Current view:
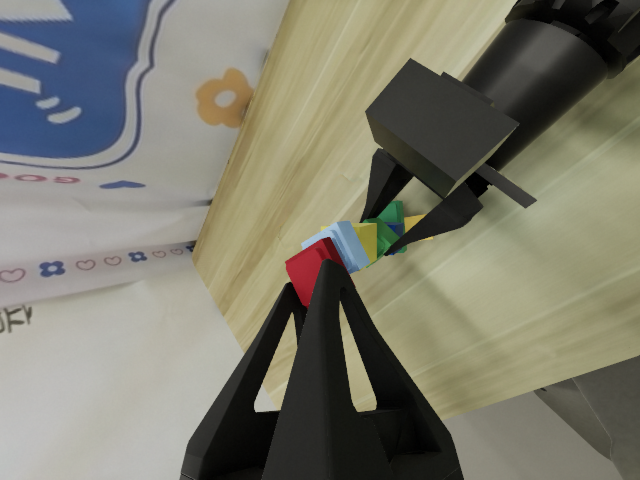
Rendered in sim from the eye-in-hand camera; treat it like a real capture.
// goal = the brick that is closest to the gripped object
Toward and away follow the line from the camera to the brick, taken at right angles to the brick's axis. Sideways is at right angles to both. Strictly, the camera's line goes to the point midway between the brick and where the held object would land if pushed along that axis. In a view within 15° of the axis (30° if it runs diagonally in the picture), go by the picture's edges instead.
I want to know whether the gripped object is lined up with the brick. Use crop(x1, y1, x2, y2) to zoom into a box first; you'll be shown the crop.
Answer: crop(250, 210, 370, 330)
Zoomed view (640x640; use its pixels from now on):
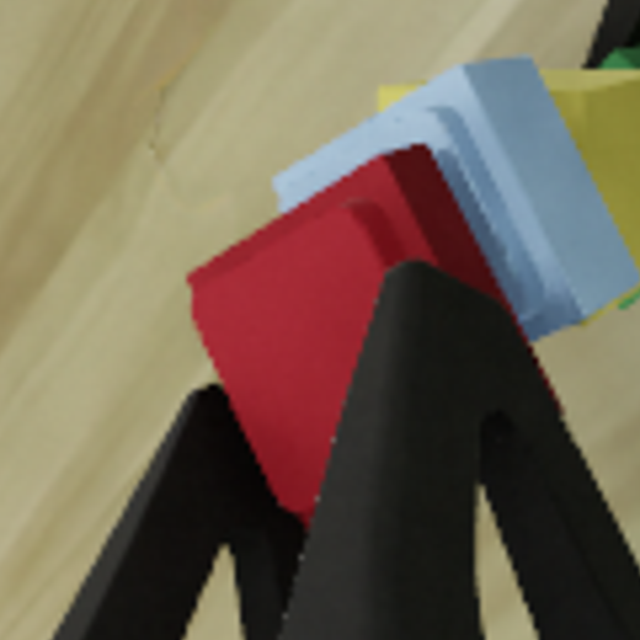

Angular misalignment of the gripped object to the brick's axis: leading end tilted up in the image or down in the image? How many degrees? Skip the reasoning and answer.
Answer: up, 1°

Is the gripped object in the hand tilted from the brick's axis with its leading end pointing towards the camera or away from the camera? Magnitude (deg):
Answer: 0°

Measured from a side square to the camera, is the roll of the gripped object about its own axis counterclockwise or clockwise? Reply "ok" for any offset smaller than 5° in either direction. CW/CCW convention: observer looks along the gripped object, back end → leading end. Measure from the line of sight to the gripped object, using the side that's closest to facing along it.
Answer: ok

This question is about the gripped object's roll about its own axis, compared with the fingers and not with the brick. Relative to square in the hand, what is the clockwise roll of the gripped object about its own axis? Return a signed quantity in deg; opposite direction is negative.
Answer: -1

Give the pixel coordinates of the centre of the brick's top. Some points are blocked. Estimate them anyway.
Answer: x=393, y=252

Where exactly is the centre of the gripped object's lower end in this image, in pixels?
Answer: x=388, y=328

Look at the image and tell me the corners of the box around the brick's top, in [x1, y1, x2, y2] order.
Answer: [268, 96, 538, 395]

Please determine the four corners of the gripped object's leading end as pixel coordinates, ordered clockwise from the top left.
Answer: x=236, y=257, x=429, y=139, x=569, y=412, x=352, y=499

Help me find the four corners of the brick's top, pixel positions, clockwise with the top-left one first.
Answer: x=268, y=195, x=430, y=96, x=538, y=318, x=359, y=395

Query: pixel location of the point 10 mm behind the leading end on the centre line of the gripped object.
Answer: x=338, y=354

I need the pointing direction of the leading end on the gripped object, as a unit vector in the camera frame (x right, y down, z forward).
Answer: [0.54, -0.14, 0.83]

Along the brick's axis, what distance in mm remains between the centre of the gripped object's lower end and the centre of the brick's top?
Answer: 4.1 mm

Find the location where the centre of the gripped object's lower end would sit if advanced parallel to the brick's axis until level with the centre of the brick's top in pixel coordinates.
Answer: x=408, y=319

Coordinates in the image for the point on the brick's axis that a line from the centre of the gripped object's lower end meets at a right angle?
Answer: x=374, y=259
